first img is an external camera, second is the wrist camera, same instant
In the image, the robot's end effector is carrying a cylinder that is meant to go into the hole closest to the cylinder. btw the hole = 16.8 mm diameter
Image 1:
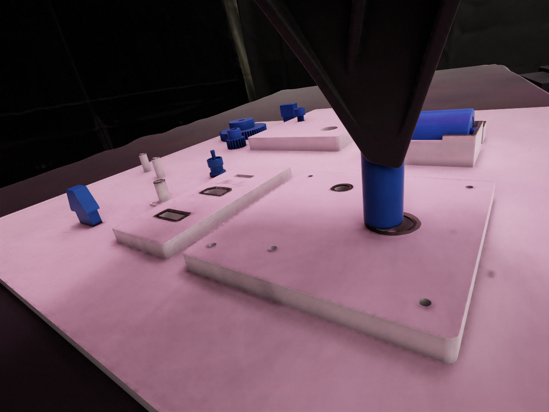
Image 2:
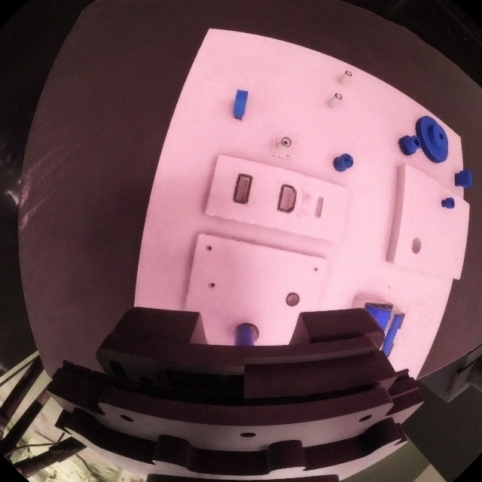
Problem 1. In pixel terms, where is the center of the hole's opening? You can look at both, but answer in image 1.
[391, 222]
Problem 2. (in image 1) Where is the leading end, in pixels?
[383, 219]
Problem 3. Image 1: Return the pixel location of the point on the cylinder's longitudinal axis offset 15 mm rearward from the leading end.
[382, 188]
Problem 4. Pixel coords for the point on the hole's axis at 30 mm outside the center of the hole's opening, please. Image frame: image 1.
[390, 155]
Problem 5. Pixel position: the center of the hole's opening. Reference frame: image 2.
[246, 334]
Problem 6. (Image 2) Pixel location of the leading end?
[243, 332]
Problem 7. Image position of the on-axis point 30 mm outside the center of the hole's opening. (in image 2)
[250, 352]
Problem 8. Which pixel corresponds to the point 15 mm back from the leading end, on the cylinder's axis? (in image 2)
[243, 341]
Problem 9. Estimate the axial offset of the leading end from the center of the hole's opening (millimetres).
2.3
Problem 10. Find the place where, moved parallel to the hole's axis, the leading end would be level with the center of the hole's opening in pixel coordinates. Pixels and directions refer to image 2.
[243, 331]
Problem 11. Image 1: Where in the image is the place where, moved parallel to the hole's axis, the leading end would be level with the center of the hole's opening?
[383, 224]
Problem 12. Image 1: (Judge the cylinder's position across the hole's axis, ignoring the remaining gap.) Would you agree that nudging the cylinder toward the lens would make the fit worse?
Yes
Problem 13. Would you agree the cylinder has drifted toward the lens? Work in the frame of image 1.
Yes
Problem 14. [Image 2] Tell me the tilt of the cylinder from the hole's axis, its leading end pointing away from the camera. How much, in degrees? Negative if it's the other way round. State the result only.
-0.8
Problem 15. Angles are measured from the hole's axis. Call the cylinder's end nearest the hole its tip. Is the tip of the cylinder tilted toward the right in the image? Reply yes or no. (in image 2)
yes
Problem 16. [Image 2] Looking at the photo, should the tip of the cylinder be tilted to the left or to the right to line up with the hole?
To the left.
